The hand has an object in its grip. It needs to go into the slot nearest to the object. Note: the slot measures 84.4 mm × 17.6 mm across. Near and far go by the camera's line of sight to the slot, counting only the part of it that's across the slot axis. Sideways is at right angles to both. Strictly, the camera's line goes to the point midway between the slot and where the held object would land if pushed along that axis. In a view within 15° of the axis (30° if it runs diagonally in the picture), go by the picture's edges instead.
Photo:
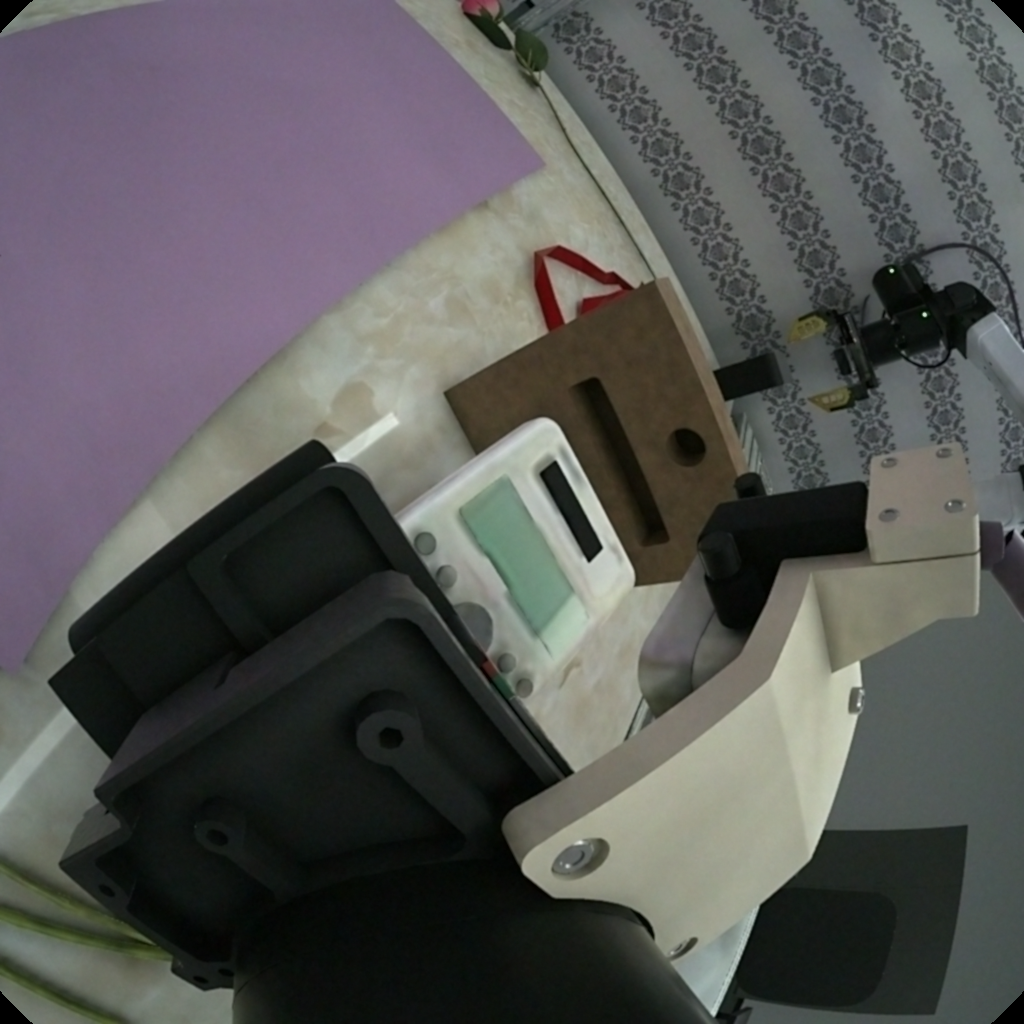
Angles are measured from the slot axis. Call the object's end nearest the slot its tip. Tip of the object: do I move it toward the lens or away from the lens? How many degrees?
Away from the lens, 14°

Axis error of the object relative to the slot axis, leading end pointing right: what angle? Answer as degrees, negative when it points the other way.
3

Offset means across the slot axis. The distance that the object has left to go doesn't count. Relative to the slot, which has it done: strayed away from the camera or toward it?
toward

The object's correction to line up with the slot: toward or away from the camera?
Away

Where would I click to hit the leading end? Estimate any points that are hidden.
x=590, y=502

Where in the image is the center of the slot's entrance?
x=621, y=466

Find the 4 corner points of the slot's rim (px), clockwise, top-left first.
x=565, y=388, x=597, y=374, x=672, y=542, x=640, y=547

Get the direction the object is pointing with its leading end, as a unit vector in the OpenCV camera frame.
[0.67, -0.55, 0.50]

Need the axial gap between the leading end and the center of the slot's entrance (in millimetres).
37 mm

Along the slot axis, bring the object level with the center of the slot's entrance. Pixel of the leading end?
x=625, y=464

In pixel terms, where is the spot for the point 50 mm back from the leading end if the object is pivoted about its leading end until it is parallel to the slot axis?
x=523, y=575

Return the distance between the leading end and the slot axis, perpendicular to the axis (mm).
2 mm
